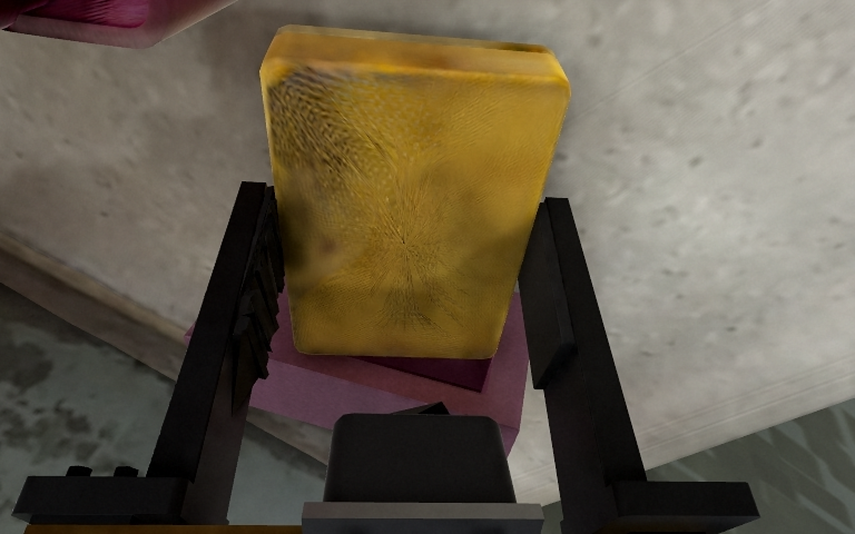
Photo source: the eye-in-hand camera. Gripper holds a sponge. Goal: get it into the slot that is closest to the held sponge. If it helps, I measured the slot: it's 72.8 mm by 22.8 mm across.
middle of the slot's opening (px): (395, 343)
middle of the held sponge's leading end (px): (396, 334)
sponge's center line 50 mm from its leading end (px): (404, 231)
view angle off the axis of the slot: 38°
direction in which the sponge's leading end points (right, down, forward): [-0.09, 0.73, 0.68]
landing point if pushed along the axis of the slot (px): (396, 336)
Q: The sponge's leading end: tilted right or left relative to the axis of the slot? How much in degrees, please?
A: right, 1°
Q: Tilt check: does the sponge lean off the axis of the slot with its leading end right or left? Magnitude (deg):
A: right, 1°
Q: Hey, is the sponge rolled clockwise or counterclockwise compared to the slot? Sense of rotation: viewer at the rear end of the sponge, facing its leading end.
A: counterclockwise
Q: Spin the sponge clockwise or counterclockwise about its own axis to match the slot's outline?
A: clockwise
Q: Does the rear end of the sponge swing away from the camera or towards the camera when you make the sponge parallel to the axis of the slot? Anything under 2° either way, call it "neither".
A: neither
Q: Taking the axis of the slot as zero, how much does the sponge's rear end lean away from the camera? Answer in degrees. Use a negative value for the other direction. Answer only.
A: 0
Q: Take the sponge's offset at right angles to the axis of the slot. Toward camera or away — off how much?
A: 3.0 mm away from the camera.
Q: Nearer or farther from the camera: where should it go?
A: nearer
